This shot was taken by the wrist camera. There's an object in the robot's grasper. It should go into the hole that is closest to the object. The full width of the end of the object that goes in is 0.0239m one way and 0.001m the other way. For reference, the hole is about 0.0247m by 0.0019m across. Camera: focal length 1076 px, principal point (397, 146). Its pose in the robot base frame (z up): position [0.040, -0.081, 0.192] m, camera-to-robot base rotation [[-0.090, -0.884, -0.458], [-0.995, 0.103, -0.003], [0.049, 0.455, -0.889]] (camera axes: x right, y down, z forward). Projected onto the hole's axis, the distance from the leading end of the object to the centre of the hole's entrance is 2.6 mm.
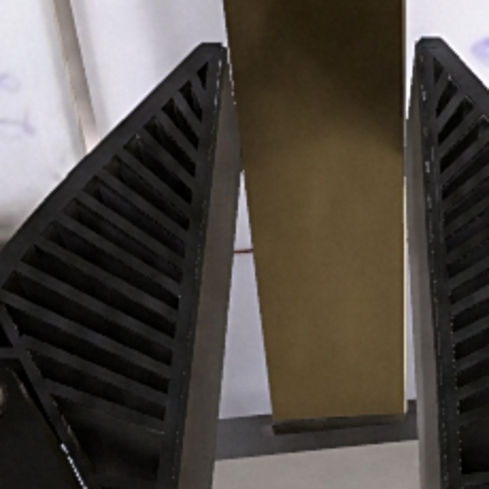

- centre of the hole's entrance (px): (340, 423)
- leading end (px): (340, 415)
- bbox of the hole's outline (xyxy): [271, 411, 409, 435]
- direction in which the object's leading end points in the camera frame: [0.01, 0.80, 0.60]
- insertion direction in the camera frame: [0.06, 0.63, 0.78]
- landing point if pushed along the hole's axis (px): (341, 421)
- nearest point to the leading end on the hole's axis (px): (338, 416)
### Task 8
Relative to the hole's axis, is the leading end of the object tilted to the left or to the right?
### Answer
left
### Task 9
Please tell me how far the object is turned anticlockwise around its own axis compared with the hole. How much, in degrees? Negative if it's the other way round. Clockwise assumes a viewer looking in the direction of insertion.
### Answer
0
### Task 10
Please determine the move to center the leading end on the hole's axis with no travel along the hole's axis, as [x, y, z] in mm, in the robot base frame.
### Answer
[-0.1, 0.2, 0.3]
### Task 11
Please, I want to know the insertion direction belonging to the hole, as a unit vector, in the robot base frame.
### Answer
[-0.91, 0.00, -0.40]
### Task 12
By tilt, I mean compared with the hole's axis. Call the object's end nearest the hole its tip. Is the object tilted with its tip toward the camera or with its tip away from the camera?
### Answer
It's tilted 13° with its tip toward the camera.
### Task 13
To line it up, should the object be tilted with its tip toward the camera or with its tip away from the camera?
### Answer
Tilt it 13° with its tip away from the camera.
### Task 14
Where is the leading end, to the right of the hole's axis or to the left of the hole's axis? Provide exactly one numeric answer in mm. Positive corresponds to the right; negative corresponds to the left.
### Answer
0.3
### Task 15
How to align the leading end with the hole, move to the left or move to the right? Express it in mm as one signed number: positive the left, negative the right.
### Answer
0.3
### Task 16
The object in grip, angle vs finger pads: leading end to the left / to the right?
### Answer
right
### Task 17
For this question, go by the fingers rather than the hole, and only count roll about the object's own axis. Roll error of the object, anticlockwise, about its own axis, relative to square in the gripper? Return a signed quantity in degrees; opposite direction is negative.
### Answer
2
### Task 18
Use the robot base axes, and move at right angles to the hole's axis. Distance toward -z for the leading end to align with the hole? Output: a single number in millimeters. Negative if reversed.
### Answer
-0.3
